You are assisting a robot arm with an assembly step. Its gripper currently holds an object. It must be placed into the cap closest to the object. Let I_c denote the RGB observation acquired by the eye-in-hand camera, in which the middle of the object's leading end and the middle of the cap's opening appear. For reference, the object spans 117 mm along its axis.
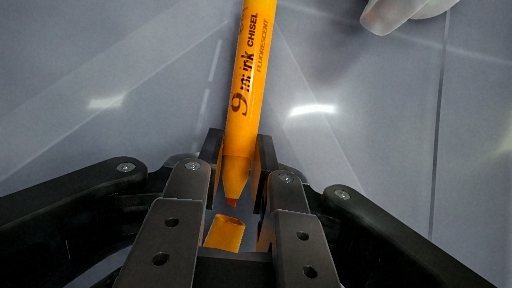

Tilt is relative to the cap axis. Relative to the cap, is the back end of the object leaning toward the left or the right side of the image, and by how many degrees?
Toward the left side, 12 degrees
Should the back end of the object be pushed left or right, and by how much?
Right, 12°
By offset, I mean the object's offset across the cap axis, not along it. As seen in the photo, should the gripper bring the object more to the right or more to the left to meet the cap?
It should bring it more to the right.
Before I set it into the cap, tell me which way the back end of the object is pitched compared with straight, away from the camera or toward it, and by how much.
Toward the camera by 2°
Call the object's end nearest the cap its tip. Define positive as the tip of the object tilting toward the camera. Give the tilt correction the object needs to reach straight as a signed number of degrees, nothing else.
2
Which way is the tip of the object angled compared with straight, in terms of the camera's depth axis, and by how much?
Away from the camera, 2°
